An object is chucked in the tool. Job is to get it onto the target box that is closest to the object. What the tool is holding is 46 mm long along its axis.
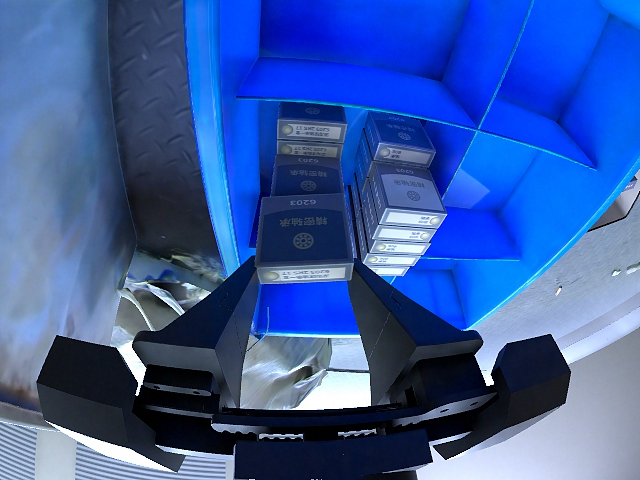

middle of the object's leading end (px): [303, 204]
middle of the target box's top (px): [309, 148]
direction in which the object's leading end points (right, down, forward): [-0.05, -0.79, 0.61]
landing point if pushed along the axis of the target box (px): [303, 150]

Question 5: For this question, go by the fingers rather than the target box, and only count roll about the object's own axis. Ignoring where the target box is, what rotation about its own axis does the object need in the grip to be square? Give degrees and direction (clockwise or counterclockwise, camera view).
7° clockwise

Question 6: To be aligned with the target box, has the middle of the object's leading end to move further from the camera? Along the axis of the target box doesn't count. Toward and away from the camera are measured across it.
no

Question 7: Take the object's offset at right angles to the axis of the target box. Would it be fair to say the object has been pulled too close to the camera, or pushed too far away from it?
pushed

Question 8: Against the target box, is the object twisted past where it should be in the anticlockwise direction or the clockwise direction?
anticlockwise
